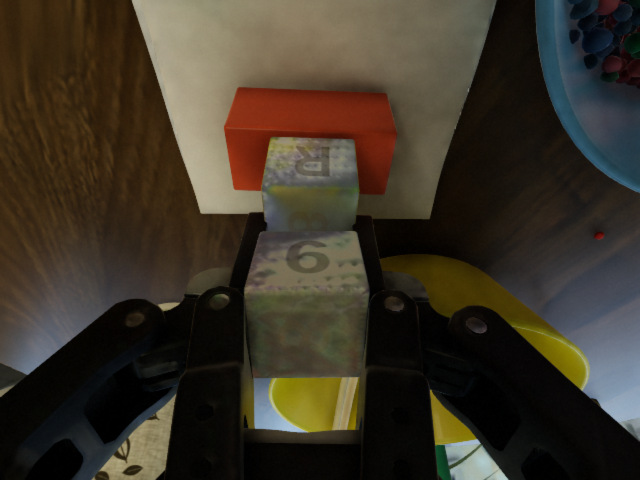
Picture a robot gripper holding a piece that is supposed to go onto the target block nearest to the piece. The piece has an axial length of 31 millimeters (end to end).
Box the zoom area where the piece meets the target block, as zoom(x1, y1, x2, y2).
zoom(180, 120, 470, 410)
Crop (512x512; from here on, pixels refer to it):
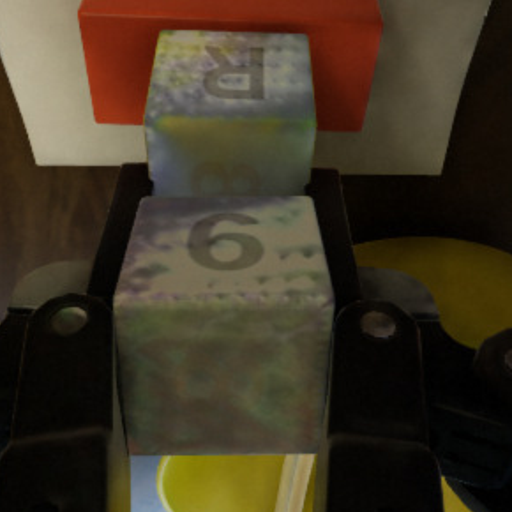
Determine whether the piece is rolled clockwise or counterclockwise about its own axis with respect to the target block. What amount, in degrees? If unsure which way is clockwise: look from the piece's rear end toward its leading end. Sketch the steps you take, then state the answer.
Across its leading end, its midline runs from (145, 266) to (308, 266)
Matched to the target block, that would run from (145, 265) to (308, 267)
So it's rolled about 1° counterclockwise
=> Counterclockwise, 1°
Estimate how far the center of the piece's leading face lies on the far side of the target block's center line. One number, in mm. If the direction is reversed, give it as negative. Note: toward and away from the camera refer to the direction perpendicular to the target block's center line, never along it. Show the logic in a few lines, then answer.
Leading end at (226, 266), target block at (229, 185)
Gap along the axis ≈ 11.5 mm
Pushed straight on, it lands at (228, 220)
Its miss has a component of 35.1 px away from the camera
Scale that way ≈ 3.74 px/mm
Offset = 35.1 / 3.74 = 9.4 mm
=> 9.4
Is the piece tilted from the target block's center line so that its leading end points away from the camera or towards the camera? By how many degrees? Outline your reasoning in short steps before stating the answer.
If it were straight, the piece would be seen about 51° from end-on
It's seen about 33° from end-on
Its rear end leans 51 - 33 = 18° towards the camera, so its leading end points away from the camera
=> Away, 18°
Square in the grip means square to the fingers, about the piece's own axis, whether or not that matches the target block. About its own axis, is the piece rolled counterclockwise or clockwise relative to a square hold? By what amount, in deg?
Counterclockwise, 1°
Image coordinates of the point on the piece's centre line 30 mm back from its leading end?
(224, 383)
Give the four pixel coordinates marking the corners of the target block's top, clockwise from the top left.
(141, 119), (318, 123), (303, 240), (154, 236)
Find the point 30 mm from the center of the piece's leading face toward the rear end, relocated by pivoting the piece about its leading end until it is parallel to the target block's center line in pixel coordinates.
(222, 421)
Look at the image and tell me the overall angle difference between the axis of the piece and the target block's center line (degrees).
17°
